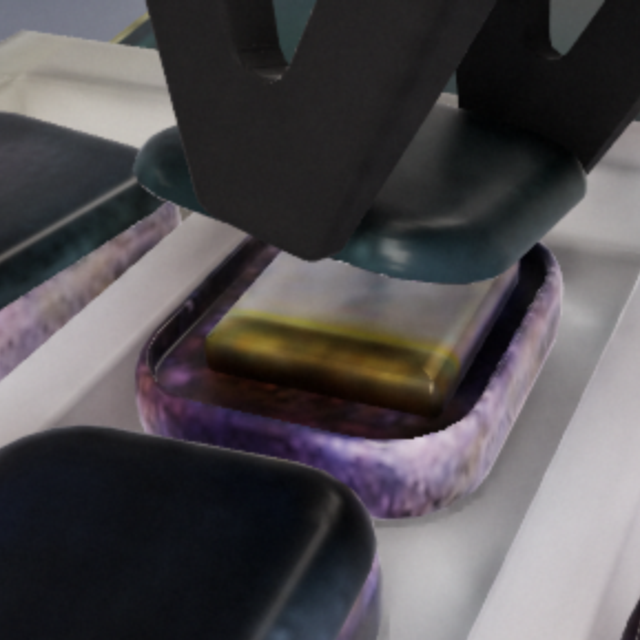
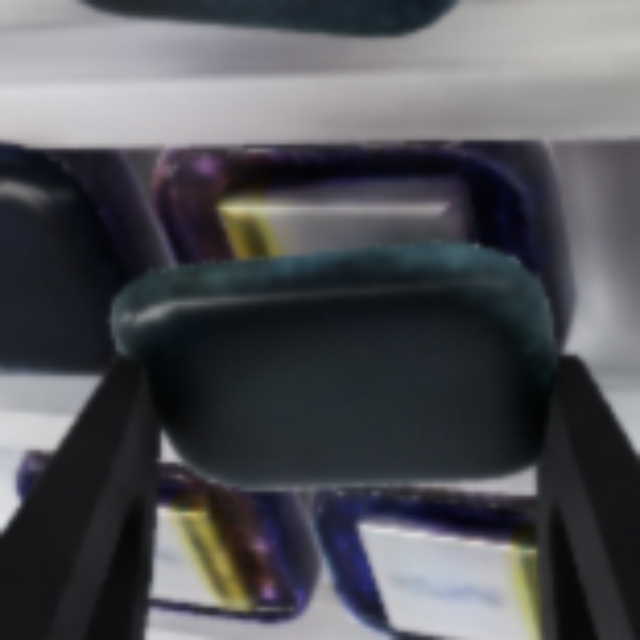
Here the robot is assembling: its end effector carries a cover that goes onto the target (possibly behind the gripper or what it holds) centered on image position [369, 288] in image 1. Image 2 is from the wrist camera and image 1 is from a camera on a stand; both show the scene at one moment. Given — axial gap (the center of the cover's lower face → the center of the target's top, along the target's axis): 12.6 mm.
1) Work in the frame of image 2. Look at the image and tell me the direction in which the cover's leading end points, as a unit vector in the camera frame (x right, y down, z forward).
[0.13, -0.79, 0.60]
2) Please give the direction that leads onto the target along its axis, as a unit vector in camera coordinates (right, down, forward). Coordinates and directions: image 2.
[0.34, -0.71, 0.62]
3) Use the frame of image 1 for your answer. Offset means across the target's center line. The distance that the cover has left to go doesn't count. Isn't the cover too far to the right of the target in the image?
Yes
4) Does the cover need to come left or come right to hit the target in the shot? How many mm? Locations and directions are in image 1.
Left, 1 mm
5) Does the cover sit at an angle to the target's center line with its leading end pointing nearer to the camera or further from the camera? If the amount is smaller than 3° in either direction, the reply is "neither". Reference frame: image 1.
nearer
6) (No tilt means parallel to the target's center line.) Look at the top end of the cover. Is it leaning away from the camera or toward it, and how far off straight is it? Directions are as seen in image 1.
Away from the camera, 7 degrees
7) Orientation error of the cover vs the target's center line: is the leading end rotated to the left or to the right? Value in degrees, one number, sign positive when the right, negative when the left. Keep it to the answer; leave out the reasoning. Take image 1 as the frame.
-11
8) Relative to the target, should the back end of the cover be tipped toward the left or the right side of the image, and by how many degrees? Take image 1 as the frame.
Toward the left side, 11 degrees
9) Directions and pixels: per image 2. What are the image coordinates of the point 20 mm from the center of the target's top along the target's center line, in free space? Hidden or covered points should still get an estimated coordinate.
[301, 417]
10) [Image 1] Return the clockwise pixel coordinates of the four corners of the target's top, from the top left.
[312, 209], [523, 247], [439, 386], [196, 334]
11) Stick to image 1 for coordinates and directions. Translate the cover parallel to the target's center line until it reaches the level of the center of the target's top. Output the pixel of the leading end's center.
[381, 281]
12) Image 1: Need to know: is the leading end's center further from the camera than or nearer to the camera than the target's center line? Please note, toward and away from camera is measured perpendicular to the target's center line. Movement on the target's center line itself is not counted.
further
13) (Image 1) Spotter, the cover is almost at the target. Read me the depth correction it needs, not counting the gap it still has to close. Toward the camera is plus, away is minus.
+2 mm
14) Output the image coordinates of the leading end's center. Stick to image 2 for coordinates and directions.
[340, 374]
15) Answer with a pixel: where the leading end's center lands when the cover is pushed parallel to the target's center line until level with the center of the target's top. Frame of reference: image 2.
[372, 297]
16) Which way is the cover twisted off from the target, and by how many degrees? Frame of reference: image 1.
Clockwise, 3°
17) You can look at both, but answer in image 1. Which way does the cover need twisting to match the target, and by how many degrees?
Counterclockwise, 3°
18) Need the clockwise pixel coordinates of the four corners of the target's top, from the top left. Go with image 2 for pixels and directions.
[208, 202], [456, 197], [497, 379], [272, 369]
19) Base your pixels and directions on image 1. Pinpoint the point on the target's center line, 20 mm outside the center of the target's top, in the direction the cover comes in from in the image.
[362, 117]
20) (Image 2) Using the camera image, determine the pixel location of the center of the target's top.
[355, 292]
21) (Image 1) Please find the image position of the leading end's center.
[378, 177]
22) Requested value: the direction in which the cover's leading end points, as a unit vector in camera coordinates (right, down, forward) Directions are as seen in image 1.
[-0.20, 0.84, 0.50]
